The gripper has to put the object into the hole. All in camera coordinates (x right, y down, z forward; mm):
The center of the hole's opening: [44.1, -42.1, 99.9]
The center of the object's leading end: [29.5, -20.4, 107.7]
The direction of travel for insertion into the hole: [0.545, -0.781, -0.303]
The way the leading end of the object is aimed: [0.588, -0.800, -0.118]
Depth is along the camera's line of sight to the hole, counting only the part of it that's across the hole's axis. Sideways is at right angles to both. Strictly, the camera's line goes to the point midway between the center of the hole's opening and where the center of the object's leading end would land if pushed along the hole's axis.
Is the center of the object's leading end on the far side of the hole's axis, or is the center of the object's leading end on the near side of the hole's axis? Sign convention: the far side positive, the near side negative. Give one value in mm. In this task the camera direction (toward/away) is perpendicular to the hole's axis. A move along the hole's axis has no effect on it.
-0.4
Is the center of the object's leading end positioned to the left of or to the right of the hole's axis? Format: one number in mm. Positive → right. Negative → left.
0.5
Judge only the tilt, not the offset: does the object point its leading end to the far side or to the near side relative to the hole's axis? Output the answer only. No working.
Far side
